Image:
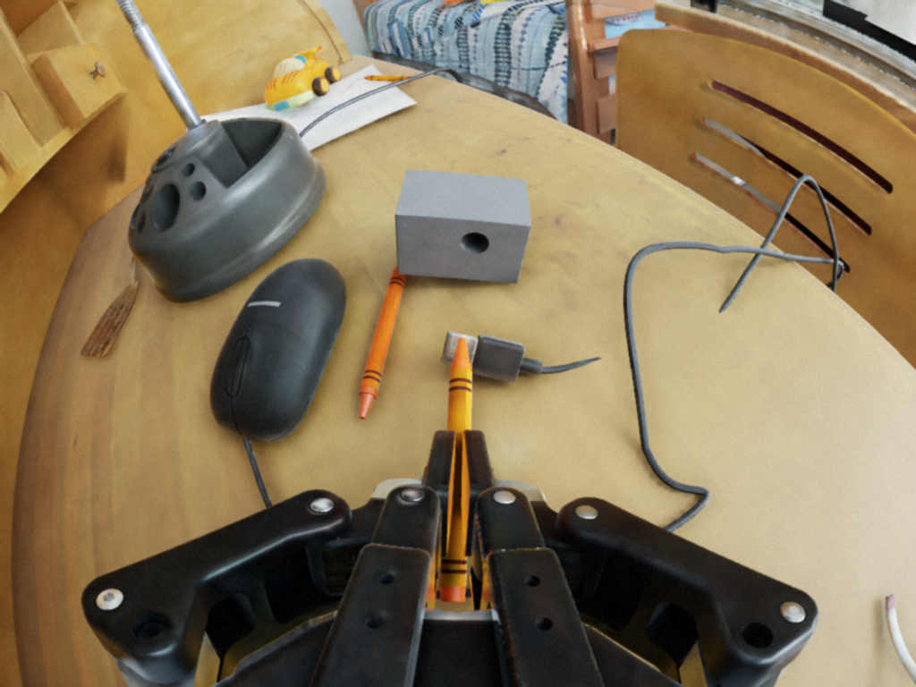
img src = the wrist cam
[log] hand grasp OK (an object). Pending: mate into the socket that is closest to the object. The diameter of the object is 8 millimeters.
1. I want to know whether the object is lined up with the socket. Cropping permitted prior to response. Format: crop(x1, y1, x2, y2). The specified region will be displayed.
crop(280, 130, 560, 410)
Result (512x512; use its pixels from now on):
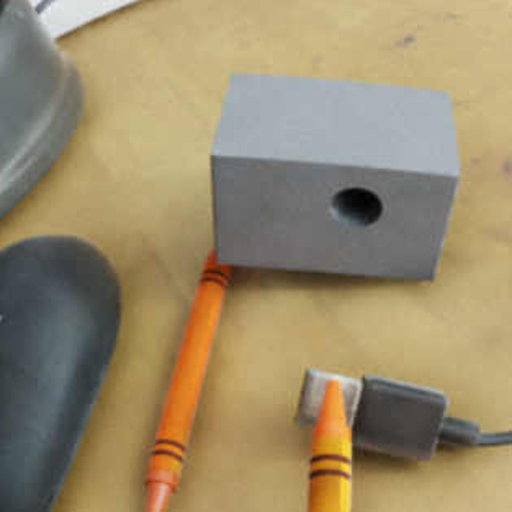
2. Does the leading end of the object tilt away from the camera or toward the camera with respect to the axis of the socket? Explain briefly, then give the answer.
Leading end at (333, 381)
20 mm back along its center line: (330, 473)
If it were straight, that would be at (328, 468)
The difference has a component of 6.1 px away from the camera
At about 2.61 px/mm, that's 6.1 / 2.61 = 2.3 mm
Its rear end leans asin(2.3 / 20) = 7° that way, so its leading end points toward the camera
Answer: Toward
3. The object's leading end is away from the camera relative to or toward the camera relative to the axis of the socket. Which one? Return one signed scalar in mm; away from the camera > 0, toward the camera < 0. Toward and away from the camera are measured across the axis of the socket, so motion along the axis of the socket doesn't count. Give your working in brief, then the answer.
Leading end at (333, 381), socket at (356, 208)
Gap along the axis ≈ 50.6 mm
Pushed straight in, it lands at (341, 213)
Its miss has a component of 5.6 px away from the camera
Scale that way ≈ 3.07 px/mm
Offset = 5.6 / 3.07 = 1.8 mm
Answer: 1.8
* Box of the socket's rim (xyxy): [329, 187, 382, 227]
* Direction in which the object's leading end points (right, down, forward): [0.04, -0.88, 0.48]
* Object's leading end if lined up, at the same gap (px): (350, 376)
